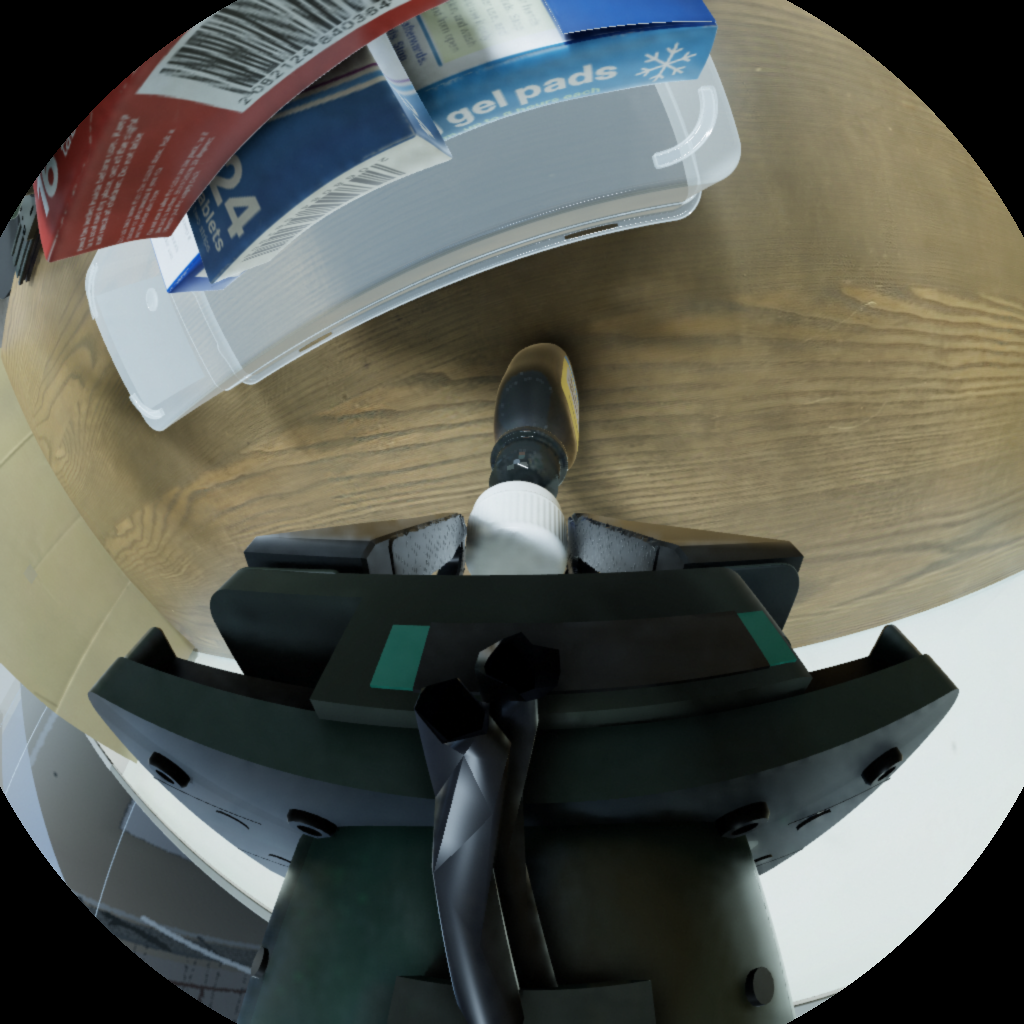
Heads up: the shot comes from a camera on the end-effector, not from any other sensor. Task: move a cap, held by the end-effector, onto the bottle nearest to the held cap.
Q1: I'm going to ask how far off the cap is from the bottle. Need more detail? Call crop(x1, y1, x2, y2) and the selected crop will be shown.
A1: crop(430, 420, 590, 580)
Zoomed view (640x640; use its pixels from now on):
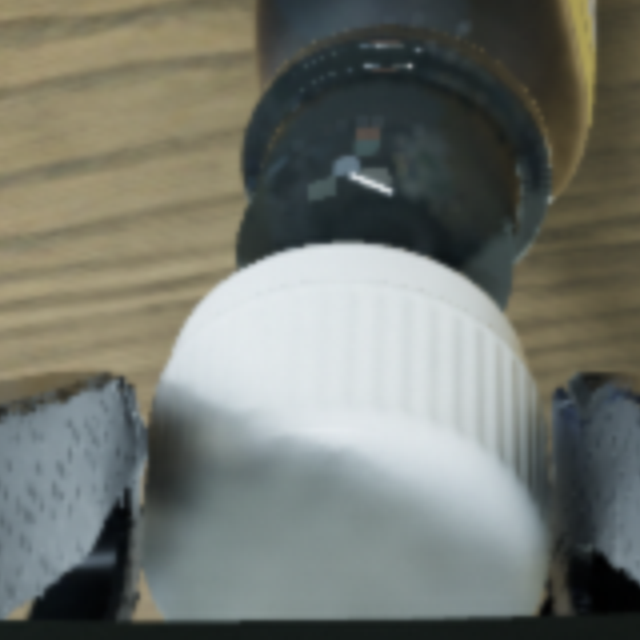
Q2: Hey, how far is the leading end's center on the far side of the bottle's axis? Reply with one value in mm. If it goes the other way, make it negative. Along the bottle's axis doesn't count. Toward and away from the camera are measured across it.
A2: +2
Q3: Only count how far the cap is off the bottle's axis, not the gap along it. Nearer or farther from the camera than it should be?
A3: farther
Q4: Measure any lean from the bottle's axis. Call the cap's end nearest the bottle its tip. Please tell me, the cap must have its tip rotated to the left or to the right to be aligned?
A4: To the right.
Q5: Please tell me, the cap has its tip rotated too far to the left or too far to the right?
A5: Too far to the left.
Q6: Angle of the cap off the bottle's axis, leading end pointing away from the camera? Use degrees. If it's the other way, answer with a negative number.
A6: +1
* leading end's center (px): (348, 389)
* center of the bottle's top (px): (372, 269)
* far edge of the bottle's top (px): (347, 375)
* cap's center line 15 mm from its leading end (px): (345, 518)
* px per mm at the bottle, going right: 11.6
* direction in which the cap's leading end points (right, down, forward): [0.03, -0.62, 0.78]
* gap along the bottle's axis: 13 mm
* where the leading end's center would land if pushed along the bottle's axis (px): (371, 292)
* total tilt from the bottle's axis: 8°
